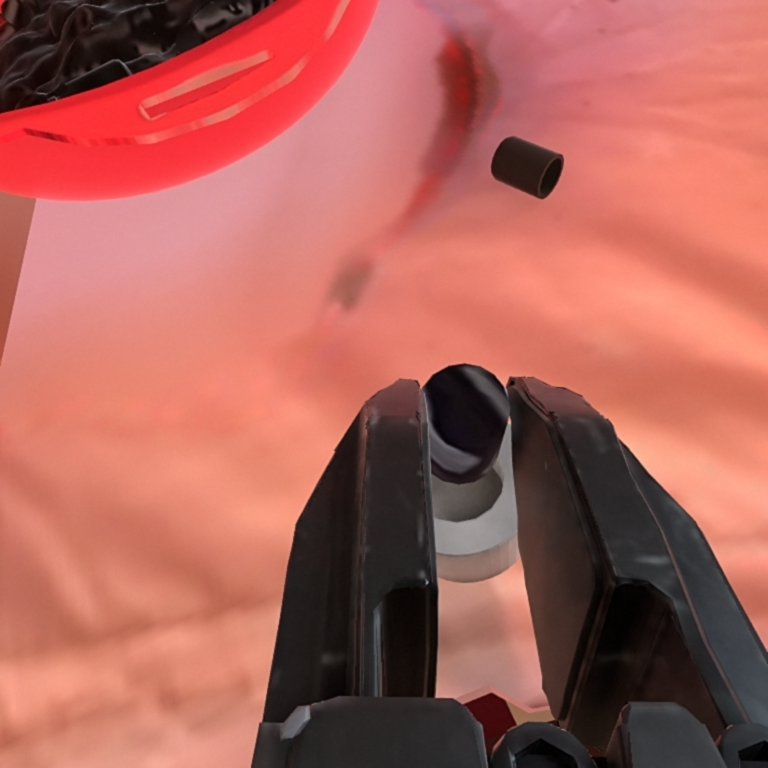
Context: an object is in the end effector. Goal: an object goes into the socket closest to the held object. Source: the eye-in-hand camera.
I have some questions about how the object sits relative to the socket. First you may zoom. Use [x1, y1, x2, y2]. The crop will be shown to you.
[300, 320, 590, 610]
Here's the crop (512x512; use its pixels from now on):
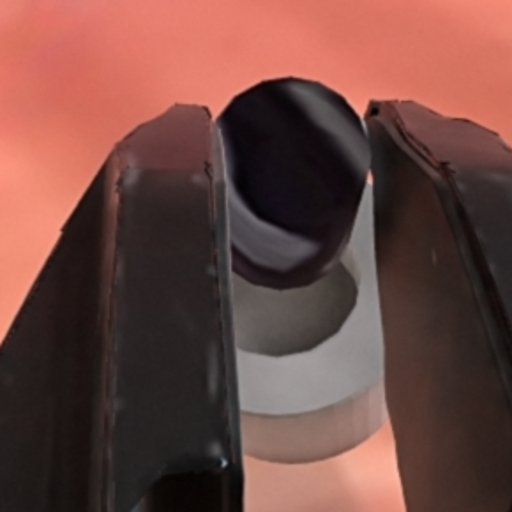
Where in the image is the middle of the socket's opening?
[275, 275]
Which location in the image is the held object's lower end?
[279, 223]
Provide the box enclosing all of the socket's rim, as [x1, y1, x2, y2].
[192, 199, 361, 357]
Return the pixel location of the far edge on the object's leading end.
[267, 160]
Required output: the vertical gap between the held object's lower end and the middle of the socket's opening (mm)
22.5 mm
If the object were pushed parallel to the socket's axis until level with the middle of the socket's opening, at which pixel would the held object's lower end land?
[293, 298]
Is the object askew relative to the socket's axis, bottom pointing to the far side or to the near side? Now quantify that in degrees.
far side, 1°
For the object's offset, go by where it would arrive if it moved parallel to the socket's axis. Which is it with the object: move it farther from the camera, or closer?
Move it farther from the camera, 3.3 mm.
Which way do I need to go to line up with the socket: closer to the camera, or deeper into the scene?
Deeper into the scene.
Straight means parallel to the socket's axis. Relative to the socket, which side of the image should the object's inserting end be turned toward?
Right
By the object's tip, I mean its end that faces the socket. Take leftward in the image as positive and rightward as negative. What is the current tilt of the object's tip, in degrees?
7°
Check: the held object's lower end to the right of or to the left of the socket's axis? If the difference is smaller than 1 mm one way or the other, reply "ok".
right
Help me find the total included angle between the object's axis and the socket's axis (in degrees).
7°
